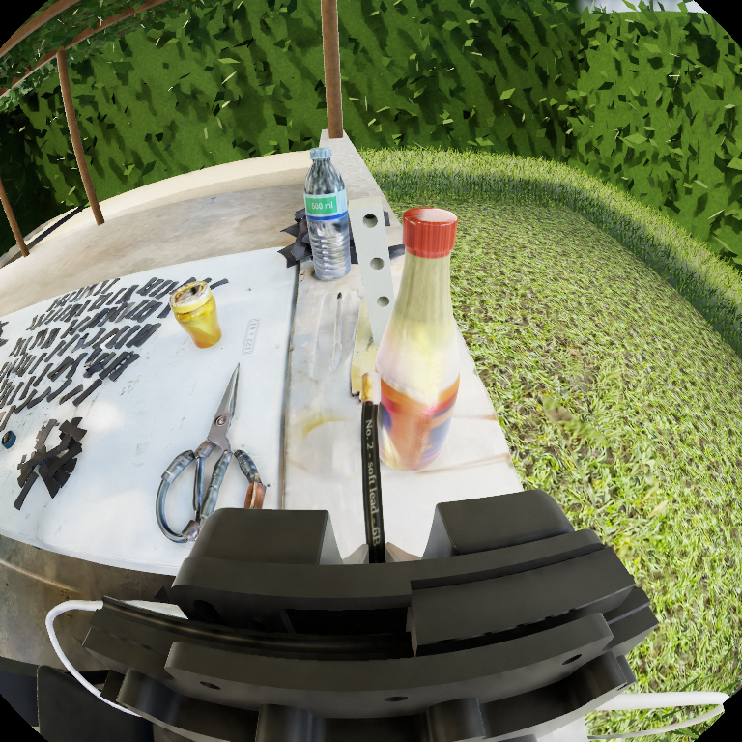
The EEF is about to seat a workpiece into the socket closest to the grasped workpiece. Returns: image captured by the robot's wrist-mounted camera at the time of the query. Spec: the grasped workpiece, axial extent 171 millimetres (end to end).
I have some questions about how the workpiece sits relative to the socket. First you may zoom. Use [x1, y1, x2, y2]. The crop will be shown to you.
[220, 240, 500, 520]
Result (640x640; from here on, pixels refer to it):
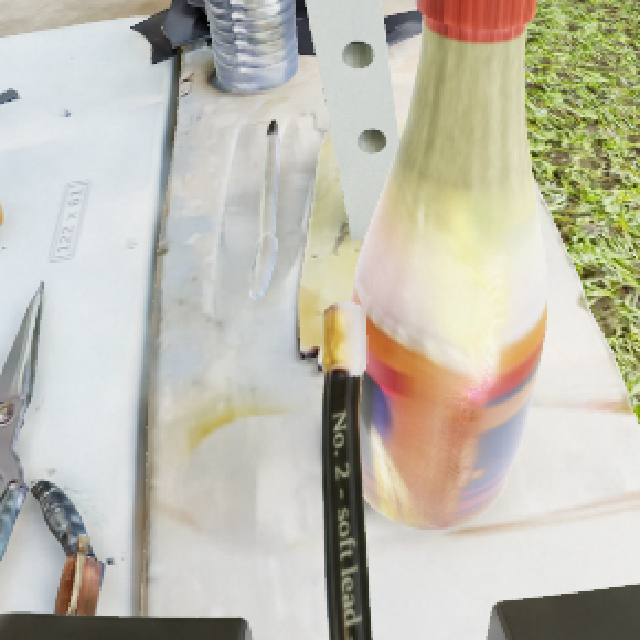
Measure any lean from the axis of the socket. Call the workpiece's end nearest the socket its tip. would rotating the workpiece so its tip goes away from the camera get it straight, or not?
yes
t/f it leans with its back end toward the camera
false
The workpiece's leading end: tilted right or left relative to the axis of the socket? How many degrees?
1 degree left
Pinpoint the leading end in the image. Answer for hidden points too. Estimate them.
(344, 313)
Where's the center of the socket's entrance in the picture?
(358, 55)
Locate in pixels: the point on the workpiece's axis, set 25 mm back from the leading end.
(347, 387)
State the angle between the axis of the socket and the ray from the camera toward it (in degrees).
27
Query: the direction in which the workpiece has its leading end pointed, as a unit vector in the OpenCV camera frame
[-0.03, -0.75, 0.66]
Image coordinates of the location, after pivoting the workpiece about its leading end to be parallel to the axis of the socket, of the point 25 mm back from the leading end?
(345, 384)
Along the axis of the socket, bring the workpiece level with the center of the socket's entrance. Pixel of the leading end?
(339, 55)
